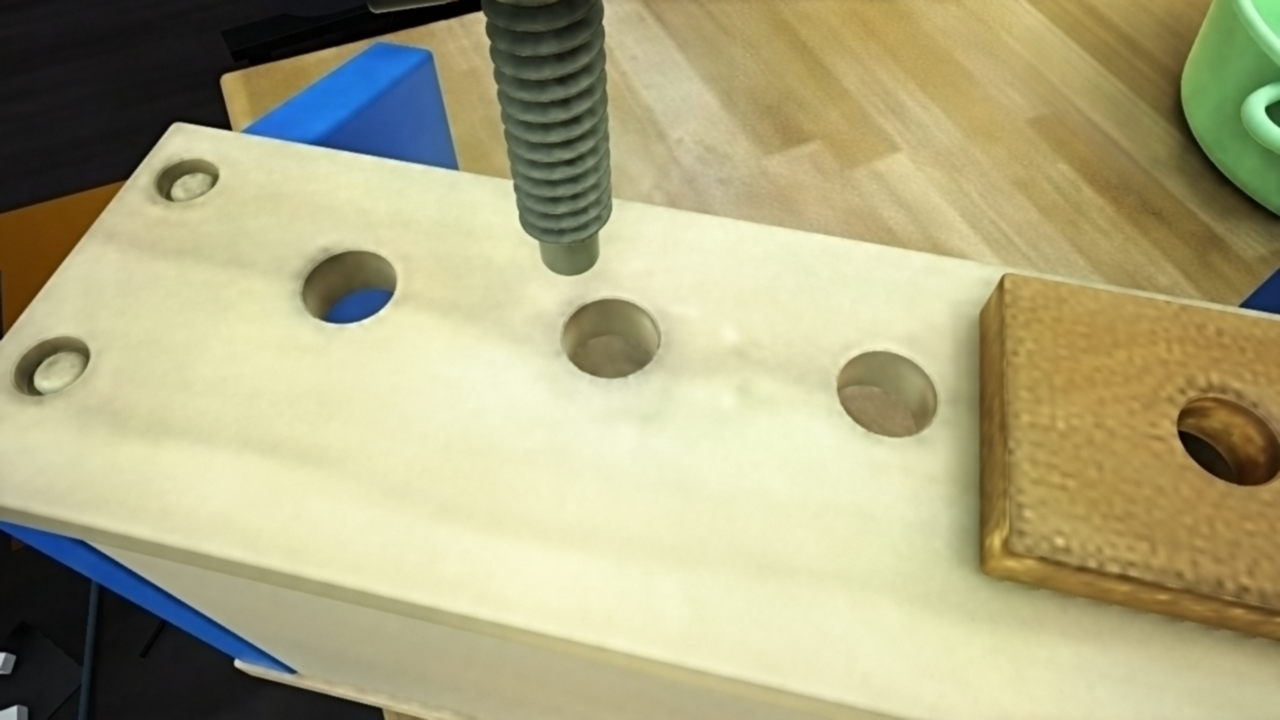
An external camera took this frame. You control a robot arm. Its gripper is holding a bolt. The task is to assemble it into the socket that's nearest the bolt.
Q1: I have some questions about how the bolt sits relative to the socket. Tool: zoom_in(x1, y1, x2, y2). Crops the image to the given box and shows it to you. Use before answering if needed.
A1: zoom_in(230, 0, 850, 620)
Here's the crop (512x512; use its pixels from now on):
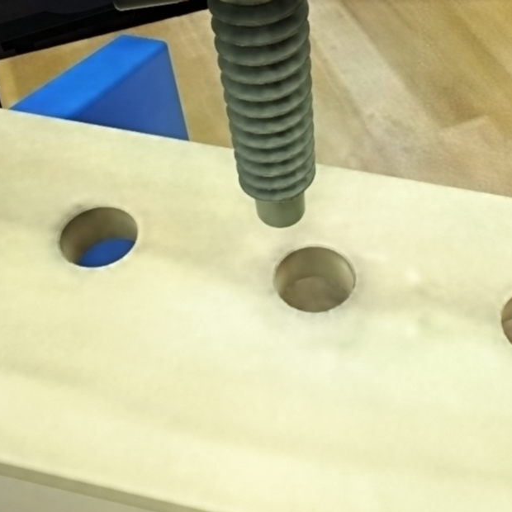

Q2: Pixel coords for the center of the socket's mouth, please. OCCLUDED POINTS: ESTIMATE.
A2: (314, 277)

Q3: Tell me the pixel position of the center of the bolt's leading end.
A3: (281, 211)

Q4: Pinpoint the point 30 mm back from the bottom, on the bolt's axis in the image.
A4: (261, 33)

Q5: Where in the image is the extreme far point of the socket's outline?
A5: (311, 245)

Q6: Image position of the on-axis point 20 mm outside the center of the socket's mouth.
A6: (312, 202)

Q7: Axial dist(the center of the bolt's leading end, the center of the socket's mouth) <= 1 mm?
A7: no

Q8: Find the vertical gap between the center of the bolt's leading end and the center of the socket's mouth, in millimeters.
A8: 18.9 mm

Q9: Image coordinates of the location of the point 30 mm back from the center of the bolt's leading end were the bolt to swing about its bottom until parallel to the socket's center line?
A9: (265, 39)

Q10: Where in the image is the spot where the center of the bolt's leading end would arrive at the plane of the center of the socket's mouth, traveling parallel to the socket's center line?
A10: (287, 280)

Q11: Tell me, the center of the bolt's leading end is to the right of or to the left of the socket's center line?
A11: left

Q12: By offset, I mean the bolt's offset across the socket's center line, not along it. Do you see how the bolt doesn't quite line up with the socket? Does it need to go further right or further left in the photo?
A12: It needs to go further right.

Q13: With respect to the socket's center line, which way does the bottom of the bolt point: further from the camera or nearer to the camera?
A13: nearer

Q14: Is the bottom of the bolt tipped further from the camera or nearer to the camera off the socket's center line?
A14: nearer

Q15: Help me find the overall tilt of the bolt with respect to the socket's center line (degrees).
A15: 2.4°
